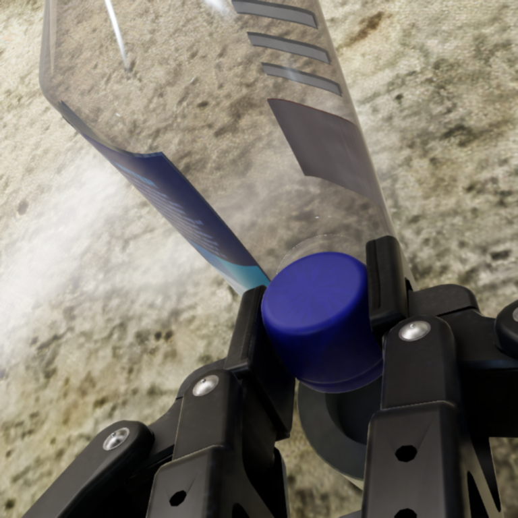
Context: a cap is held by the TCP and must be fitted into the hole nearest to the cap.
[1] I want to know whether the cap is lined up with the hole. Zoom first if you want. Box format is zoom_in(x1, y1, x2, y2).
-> zoom_in(180, 240, 430, 490)
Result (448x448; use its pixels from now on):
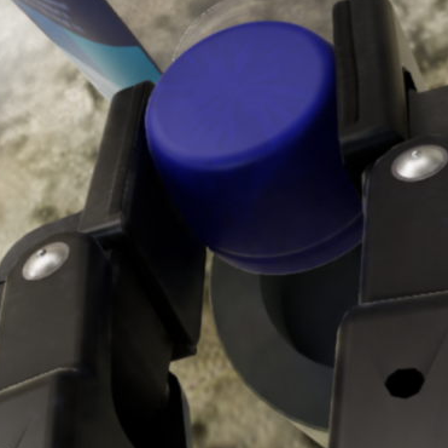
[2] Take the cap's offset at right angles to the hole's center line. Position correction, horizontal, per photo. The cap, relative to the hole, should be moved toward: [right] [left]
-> Right
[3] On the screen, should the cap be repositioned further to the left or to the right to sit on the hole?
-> It should be repositioned further to the right.
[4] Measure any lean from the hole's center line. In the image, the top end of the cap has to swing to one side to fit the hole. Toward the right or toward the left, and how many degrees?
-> Toward the right, 2°
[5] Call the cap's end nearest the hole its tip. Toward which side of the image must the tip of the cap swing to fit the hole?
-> Left
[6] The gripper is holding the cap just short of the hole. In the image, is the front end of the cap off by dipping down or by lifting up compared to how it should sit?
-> down
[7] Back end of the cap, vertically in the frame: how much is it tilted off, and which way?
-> 16°, up
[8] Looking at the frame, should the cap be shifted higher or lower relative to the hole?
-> Lower
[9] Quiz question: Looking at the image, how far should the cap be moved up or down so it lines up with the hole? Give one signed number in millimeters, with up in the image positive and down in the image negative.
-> -1.5 mm
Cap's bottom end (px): (295, 189)
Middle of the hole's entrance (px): (352, 271)
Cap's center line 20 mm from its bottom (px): (247, 96)
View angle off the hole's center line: 22°
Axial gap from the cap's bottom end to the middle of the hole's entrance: 32.5 mm
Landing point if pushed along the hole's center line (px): (346, 264)
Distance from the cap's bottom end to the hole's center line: 1.7 mm
